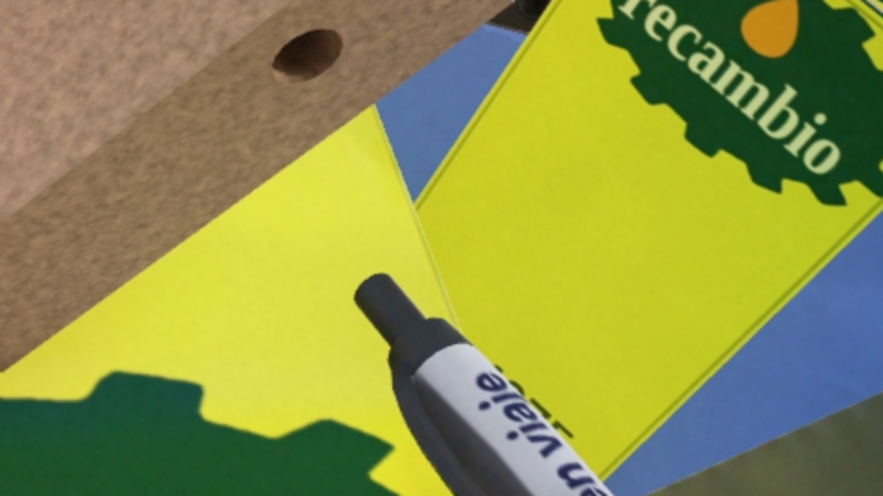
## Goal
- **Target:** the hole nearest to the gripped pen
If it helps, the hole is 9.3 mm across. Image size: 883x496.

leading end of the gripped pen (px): [372, 290]
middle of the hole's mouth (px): [307, 56]
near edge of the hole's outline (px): [297, 36]
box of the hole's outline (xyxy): [271, 29, 343, 83]
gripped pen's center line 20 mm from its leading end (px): [469, 405]
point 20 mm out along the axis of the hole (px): [376, 182]
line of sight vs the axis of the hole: 55 degrees
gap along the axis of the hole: 29 mm
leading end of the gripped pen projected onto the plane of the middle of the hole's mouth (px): [276, 106]
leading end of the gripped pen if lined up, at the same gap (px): [409, 242]
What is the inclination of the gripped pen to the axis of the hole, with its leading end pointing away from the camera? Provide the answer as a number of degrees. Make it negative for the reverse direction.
10
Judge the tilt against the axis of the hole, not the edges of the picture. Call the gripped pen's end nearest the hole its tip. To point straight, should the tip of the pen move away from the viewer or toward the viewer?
toward
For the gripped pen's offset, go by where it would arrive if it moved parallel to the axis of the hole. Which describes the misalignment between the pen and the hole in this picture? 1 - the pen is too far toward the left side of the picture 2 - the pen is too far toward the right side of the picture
1
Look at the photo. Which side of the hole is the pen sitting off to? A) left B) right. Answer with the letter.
A
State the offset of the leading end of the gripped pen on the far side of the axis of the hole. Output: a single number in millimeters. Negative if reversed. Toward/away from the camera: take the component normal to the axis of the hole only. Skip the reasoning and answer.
6
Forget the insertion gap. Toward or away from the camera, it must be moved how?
Toward the camera
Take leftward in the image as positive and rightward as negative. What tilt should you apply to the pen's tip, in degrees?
-10°
